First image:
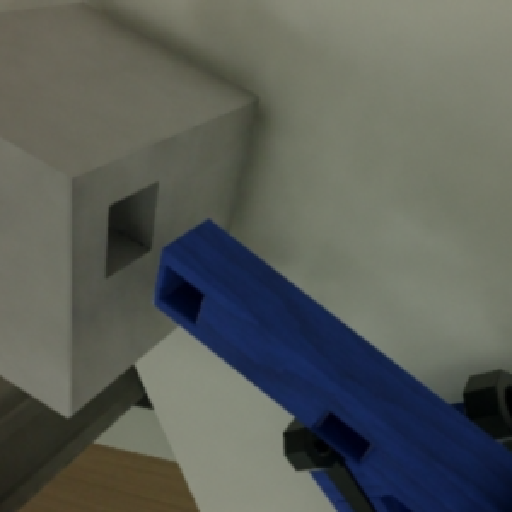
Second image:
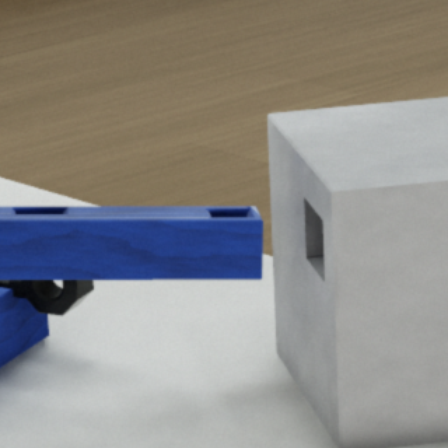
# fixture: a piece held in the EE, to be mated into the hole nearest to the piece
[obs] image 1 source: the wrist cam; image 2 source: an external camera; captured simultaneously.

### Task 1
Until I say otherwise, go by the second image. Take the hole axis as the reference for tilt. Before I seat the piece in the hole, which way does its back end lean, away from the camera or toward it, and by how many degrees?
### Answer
Away from the camera, by 6 degrees.
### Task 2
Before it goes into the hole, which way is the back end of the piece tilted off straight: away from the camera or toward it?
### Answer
The back end is tilted 6° away from the camera.
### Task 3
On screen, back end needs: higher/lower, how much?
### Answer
Lower, 6°
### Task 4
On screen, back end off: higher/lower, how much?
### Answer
Higher, 6°
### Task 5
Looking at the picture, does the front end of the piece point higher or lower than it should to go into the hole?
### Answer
lower
